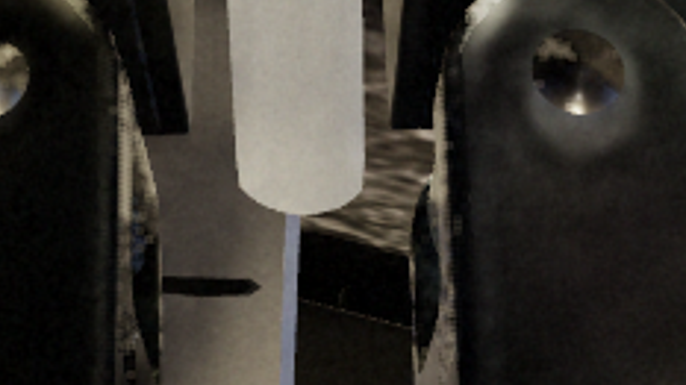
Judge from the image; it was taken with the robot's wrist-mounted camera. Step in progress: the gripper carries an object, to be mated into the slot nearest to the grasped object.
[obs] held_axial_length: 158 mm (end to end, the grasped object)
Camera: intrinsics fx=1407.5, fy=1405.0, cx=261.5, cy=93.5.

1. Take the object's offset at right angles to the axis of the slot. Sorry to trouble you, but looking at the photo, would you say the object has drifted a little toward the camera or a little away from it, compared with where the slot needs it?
toward
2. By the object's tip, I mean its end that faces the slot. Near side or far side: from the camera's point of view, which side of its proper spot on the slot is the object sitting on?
Near side
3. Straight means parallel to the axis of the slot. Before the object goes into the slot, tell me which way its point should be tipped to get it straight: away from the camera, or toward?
Away
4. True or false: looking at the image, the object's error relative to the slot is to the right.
True
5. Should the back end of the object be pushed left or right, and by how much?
Left, 1.7°
